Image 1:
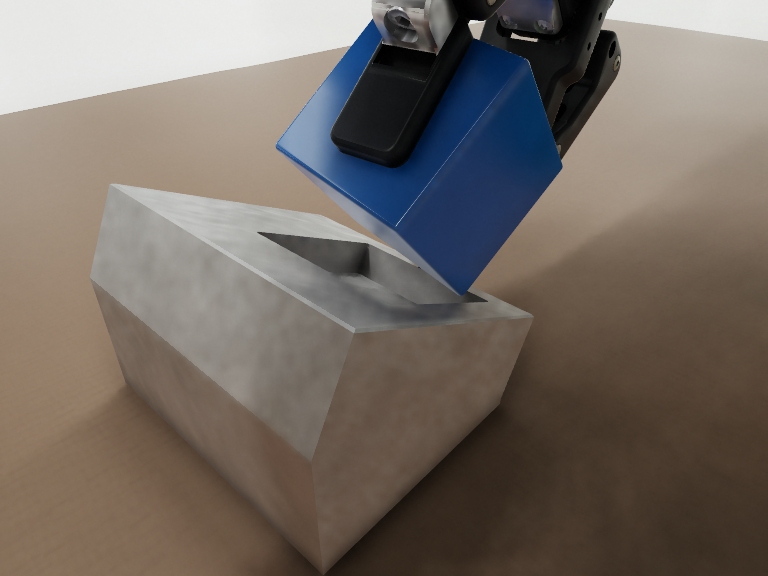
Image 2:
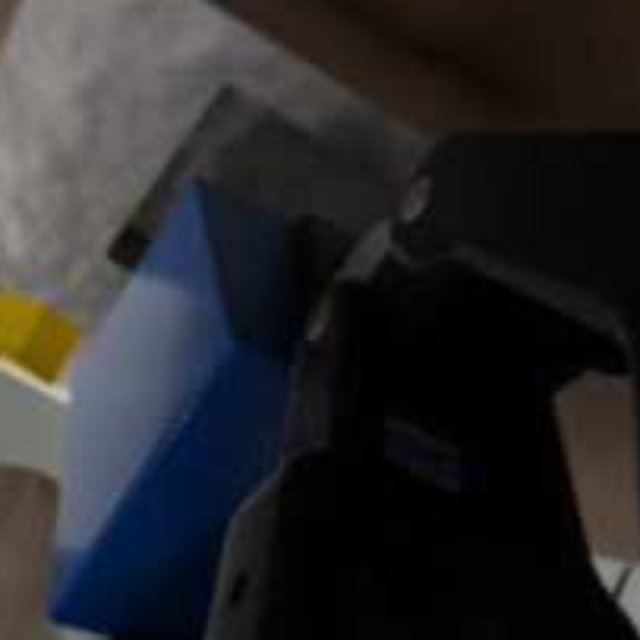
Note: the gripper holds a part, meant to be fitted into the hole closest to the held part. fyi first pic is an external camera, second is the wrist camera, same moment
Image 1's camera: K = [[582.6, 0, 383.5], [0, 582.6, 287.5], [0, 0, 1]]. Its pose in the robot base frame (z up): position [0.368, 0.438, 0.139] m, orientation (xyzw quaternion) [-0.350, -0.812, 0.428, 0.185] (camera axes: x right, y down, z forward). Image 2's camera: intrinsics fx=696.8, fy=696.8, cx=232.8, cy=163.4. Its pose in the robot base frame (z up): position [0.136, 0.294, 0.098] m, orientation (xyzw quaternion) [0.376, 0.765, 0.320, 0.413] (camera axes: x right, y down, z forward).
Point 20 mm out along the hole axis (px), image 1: (397, 204)
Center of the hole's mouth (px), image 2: (272, 244)
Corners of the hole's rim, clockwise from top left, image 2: (225, 79), (469, 230), (307, 368), (103, 256)
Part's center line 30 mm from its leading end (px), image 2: (270, 438)
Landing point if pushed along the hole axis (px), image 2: (251, 279)

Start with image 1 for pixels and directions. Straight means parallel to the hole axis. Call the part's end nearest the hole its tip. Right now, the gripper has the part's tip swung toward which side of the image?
Left

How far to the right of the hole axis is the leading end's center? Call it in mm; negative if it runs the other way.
-5.2

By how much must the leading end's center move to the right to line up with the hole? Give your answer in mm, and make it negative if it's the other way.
5.2
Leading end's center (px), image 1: (371, 225)
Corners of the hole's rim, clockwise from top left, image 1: (254, 231), (368, 243), (490, 301), (389, 305)
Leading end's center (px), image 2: (241, 326)

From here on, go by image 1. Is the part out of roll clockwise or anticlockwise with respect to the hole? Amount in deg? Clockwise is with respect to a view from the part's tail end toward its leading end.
Anticlockwise, 0.5°

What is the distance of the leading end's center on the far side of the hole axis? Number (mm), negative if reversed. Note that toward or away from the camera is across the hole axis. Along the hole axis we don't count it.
-10.0
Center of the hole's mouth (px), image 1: (376, 267)
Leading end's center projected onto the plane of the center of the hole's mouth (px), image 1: (357, 269)
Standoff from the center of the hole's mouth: 13.1 mm
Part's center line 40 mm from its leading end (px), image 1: (459, 113)

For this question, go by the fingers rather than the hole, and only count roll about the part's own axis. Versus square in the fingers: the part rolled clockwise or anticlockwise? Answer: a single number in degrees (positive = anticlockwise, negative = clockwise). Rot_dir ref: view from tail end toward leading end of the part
-0.5

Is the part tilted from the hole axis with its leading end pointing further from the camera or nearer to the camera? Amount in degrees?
Nearer, 12.1°
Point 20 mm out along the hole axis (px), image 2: (257, 319)

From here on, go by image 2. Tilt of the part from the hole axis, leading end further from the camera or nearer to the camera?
Further

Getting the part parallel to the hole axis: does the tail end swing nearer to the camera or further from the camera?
Further
